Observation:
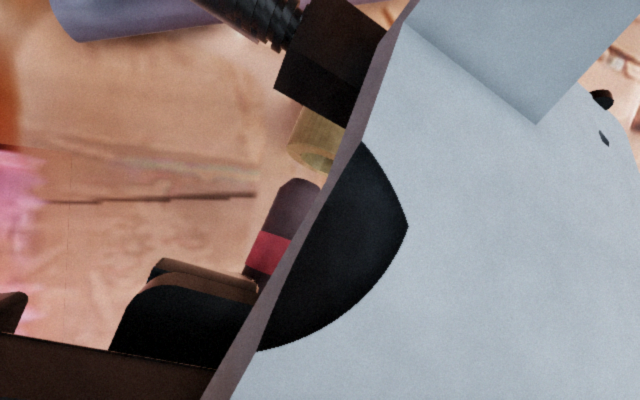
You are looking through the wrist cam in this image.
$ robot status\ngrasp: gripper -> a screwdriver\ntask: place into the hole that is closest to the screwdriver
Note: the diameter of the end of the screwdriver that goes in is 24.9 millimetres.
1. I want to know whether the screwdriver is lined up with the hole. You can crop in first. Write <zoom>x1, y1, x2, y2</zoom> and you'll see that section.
<zoom>230, 130, 420, 320</zoom>
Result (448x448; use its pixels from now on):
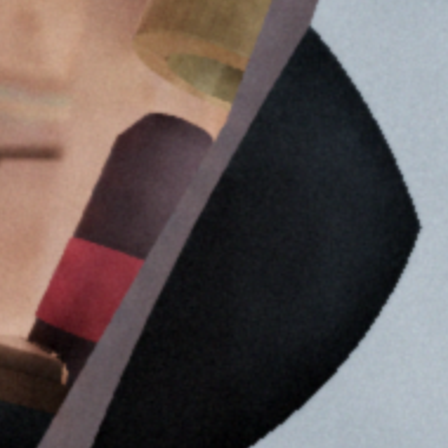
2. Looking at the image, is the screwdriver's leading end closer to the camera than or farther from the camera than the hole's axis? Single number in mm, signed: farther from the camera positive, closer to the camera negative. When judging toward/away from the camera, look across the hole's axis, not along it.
+2
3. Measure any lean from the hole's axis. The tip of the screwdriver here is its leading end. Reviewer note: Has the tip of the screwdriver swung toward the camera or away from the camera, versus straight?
The tip has swung 5° away from the camera.
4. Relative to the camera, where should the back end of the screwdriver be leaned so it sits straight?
Away from the camera
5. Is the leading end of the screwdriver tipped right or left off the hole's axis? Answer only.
left
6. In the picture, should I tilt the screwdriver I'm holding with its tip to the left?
No
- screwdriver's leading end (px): (179, 128)
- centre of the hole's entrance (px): (224, 84)
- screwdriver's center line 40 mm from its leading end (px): (113, 304)
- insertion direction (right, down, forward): [0.37, -0.92, 0.14]
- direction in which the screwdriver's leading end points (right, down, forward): [0.32, -0.92, 0.23]
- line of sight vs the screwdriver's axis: 75°
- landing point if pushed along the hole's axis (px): (200, 76)
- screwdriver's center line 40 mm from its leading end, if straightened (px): (107, 300)
